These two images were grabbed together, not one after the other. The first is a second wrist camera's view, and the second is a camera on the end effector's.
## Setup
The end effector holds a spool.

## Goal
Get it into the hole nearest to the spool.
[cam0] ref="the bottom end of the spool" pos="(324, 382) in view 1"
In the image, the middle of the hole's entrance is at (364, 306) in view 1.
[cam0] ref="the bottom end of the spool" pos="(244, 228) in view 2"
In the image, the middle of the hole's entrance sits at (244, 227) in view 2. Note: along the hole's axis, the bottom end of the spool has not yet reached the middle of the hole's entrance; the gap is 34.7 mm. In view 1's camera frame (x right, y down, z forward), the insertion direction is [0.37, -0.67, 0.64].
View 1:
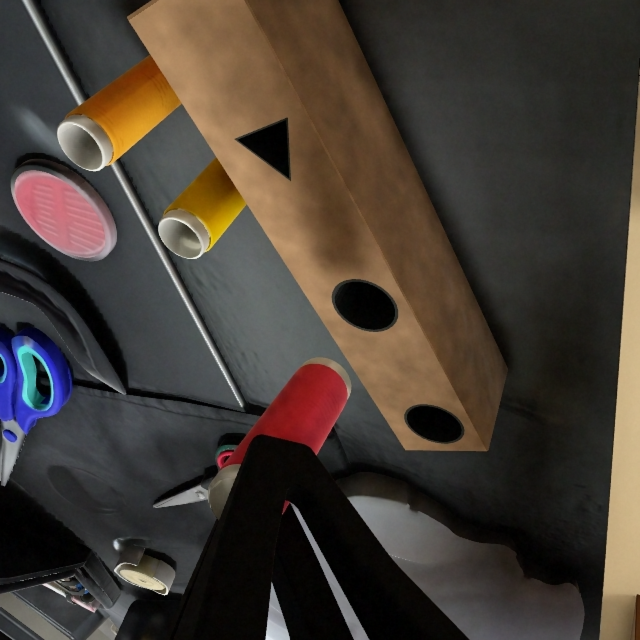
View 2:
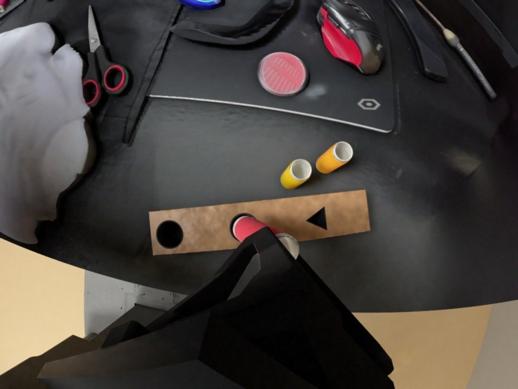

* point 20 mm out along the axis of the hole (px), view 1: (343, 348)
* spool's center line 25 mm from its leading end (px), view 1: (294, 427)
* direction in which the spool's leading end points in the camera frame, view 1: [0.32, -0.39, 0.86]
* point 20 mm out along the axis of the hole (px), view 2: (244, 228)
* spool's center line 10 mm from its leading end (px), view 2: (249, 231)
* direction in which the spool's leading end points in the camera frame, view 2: [-0.37, -0.08, 0.93]
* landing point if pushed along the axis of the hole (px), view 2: (244, 227)
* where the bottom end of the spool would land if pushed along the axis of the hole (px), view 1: (362, 305)
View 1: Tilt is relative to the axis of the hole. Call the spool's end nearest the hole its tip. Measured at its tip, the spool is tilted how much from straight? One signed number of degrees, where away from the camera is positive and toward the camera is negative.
+21°
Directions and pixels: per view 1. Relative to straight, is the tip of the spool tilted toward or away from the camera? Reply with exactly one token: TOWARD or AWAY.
AWAY
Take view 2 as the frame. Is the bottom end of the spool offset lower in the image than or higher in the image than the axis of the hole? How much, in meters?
higher, 0.0005 m
